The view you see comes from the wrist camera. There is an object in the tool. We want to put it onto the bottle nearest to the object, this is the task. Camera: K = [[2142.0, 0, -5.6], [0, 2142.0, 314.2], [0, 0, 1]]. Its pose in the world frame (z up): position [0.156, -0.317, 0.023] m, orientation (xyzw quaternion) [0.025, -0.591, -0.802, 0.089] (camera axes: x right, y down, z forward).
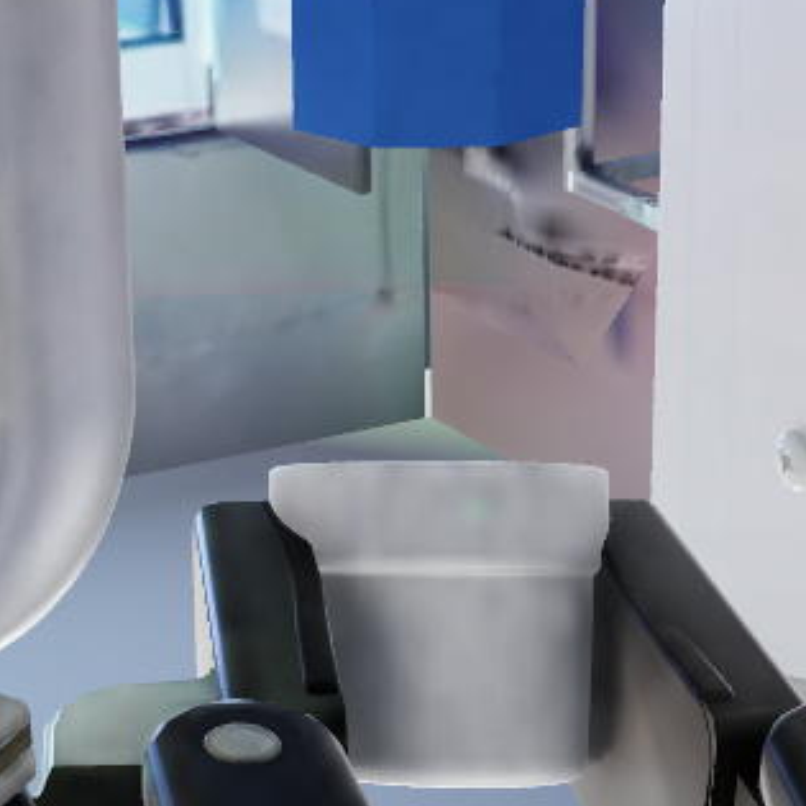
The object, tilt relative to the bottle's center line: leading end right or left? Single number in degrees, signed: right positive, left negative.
0

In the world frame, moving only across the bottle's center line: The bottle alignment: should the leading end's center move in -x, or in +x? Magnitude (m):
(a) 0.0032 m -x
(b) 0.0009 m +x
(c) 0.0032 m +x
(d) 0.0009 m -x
c

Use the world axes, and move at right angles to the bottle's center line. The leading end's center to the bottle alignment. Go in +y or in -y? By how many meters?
-y, 0.0087 m

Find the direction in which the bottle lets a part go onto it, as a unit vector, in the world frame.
[0.00, 0.00, -1.00]

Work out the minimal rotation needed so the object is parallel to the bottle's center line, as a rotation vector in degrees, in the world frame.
[-23, -8, 0]

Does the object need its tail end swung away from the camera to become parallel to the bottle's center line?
Yes

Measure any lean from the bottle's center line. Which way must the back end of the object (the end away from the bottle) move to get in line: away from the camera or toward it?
Away from the camera

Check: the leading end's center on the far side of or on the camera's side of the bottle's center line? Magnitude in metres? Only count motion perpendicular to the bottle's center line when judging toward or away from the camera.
Far side, 0.0093 m

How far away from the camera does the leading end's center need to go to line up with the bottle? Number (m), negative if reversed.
-0.0093

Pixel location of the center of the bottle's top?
(436, 115)

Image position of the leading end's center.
(436, 469)

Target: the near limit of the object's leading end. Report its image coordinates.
(435, 460)

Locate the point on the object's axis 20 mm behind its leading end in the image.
(439, 734)

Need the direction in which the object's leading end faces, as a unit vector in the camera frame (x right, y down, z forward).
[0.01, -0.99, 0.12]

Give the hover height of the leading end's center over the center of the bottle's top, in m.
0.0298 m

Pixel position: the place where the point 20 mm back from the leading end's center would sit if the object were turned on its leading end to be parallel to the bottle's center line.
(437, 703)

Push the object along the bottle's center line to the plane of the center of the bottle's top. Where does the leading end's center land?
(434, 87)
